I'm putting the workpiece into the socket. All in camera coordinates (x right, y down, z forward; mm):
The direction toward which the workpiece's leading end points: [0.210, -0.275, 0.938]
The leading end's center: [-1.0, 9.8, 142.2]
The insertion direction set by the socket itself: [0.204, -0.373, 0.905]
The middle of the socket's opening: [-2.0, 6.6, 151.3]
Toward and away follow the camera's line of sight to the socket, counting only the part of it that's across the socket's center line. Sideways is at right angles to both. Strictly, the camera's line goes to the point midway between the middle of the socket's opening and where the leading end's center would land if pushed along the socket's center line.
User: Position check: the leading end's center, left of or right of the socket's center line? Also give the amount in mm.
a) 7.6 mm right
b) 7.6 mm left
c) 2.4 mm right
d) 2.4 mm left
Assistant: c
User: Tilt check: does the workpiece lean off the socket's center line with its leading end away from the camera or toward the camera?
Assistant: Away
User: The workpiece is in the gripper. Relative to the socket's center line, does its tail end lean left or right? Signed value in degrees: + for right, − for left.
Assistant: -3
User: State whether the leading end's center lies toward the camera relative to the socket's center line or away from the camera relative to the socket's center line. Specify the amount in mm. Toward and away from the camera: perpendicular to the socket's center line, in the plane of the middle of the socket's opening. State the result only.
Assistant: 1.6 mm toward
